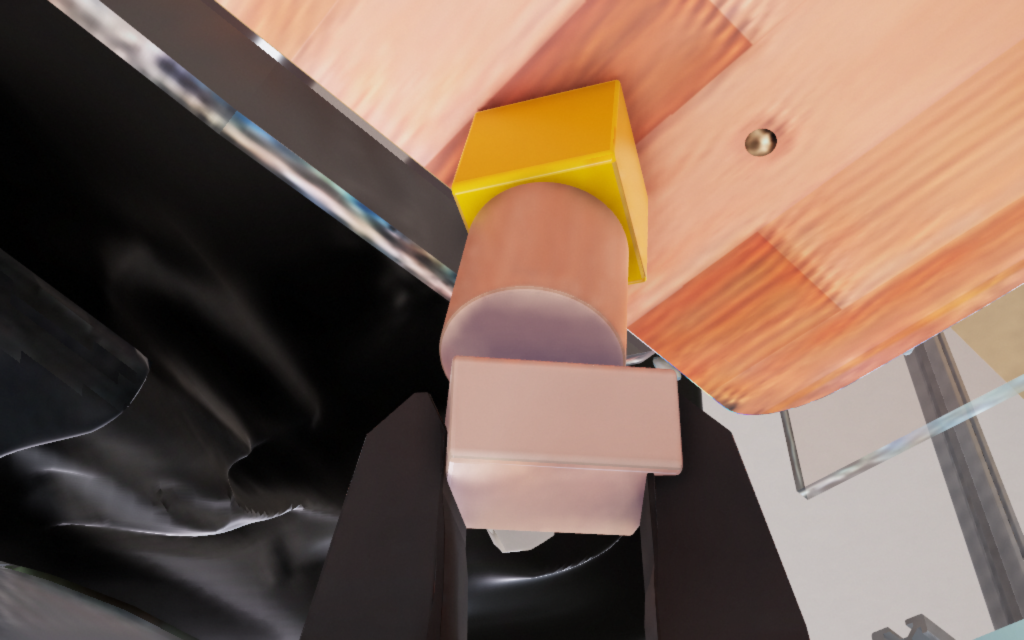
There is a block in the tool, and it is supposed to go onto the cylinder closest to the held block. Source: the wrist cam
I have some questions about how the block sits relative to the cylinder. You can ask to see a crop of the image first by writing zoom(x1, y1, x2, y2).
zoom(360, 210, 750, 600)
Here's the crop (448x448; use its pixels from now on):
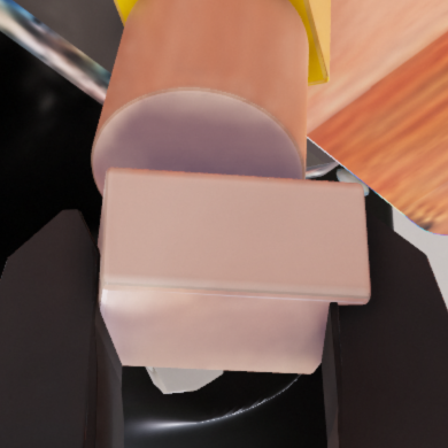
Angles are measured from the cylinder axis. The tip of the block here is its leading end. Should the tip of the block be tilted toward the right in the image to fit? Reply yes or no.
yes
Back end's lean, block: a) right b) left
a
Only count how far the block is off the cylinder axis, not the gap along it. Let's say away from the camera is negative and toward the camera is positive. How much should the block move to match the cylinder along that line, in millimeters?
-0.7 mm
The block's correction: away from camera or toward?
Away from the camera.
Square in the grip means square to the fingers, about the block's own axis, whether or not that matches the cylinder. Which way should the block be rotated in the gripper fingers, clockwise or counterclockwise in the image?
Counterclockwise
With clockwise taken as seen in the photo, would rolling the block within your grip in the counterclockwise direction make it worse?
No
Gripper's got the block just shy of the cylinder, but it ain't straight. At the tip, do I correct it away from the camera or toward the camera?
Away
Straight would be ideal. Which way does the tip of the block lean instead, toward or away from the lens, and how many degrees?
Toward the lens, 20.1°
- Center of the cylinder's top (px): [196, 174]
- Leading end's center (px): [218, 224]
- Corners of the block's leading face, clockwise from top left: [105, 162], [364, 179], [308, 274], [95, 262]
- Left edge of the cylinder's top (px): [89, 160]
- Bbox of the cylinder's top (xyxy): [90, 88, 305, 250]
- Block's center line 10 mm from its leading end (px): [218, 299]
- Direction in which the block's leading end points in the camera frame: [0.02, -0.87, 0.50]
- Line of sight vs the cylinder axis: 42.4°
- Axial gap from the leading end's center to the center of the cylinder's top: 0.0095 m
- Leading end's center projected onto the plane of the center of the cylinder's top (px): [223, 174]
